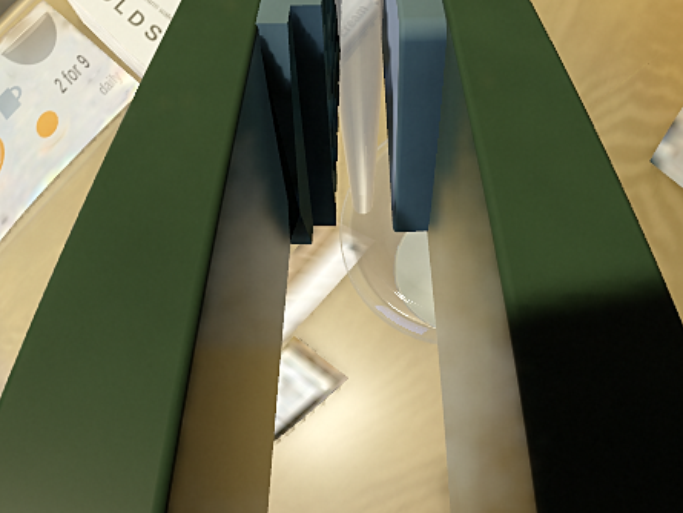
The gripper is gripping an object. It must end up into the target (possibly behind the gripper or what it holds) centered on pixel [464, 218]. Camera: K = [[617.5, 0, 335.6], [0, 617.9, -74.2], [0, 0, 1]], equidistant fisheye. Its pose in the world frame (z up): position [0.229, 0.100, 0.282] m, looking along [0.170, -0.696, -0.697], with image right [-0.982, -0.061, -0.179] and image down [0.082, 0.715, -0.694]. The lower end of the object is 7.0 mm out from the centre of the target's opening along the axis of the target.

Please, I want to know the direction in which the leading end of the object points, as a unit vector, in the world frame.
[0.14, -0.18, -0.97]
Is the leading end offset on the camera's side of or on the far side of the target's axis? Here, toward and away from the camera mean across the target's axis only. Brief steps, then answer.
Leading end at [362, 204], target at [464, 218]
Gap along the axis ≈ 7.0 mm
Pushed straight in, it lands at [365, 210]
Its miss has a component of 31.5 px away from the camera
Scale that way ≈ 2.56 px/mm
Offset = 31.5 / 2.56 = 12.3 mm
Final answer: Far side
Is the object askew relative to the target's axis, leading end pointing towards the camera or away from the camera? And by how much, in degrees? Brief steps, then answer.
If it were straight, the object would be seen about 21° from end-on
It's seen about 8° from end-on
Its back end leans 21 - 8 = 13° towards the camera, so its leading end points away from the camera
Final answer: Away, 13°
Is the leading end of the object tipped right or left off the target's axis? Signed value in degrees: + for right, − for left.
-6
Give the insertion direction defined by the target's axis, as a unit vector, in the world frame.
[0.00, 0.00, -1.00]
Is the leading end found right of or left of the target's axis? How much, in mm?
Left, 33.9 mm
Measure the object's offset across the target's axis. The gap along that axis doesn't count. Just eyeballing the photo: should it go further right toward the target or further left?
It should go further right.
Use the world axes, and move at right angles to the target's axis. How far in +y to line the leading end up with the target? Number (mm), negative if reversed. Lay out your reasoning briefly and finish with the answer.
Move right ≈ 33.9 mm, along [-0.98, -0.22, 0.00]
Move away from the camera ≈ -12.3 mm, along [0.22, -0.98, 0.00]
y: 33.9 × -0.22 + -12.3 × -0.98 = 4.6 mm
Final answer: 4.6
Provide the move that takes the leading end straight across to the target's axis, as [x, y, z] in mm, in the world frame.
[-35.7, 4.6, 0.0]
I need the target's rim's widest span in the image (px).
182 px
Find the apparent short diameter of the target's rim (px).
166 px
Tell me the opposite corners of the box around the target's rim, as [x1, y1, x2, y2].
[374, 138, 554, 305]
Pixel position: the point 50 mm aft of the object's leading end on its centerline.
[361, 179]
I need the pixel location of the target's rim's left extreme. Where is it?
[375, 240]
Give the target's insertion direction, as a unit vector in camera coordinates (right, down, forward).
[0.18, 0.69, 0.70]
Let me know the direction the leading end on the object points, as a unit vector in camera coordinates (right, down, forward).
[0.04, 0.56, 0.83]
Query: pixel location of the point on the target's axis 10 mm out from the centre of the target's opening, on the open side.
[464, 210]
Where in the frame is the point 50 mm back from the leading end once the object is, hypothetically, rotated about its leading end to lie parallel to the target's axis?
[337, 149]
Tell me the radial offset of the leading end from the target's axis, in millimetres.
36.0 mm
